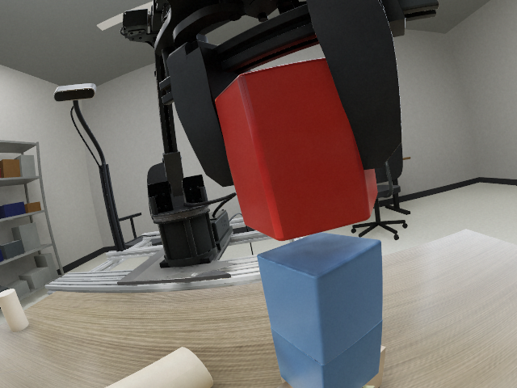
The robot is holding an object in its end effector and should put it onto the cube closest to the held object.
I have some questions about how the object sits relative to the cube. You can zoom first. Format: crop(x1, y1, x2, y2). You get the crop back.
crop(170, 40, 450, 320)
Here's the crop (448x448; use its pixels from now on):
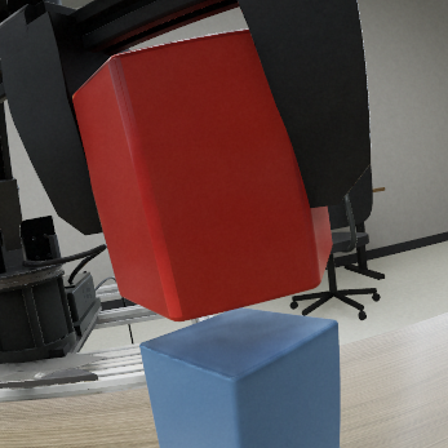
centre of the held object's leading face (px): (228, 272)
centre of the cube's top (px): (236, 332)
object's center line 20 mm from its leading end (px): (208, 173)
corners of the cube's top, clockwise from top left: (135, 342), (237, 304), (341, 317), (232, 380)
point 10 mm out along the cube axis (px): (229, 284)
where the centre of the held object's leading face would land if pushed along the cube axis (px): (237, 329)
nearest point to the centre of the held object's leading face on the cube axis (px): (227, 274)
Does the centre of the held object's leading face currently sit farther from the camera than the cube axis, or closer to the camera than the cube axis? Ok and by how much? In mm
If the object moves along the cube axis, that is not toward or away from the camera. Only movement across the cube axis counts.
2 mm farther
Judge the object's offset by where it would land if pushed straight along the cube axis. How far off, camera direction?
2 mm too far from the camera.
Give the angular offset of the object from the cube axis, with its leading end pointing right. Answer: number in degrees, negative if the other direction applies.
2
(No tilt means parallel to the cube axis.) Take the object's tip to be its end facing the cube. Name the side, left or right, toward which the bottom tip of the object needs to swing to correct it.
left
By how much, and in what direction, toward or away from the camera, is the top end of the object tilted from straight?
7° toward the camera
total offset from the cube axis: 2 mm
